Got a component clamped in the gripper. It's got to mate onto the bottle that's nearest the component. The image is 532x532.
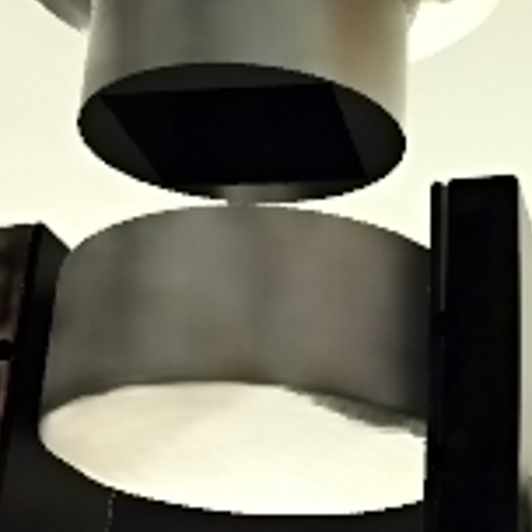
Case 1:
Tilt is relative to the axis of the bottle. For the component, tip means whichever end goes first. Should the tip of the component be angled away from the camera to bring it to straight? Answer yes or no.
no
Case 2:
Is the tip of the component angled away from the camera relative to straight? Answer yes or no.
yes
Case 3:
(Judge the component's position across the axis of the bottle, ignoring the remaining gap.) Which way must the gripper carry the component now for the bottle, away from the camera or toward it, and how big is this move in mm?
Toward the camera, 6.0 mm.
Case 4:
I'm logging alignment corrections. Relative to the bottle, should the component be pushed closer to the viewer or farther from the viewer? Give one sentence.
It should be pushed closer to the viewer.
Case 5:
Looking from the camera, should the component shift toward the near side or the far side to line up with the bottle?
Near side
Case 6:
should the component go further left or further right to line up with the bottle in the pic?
further left
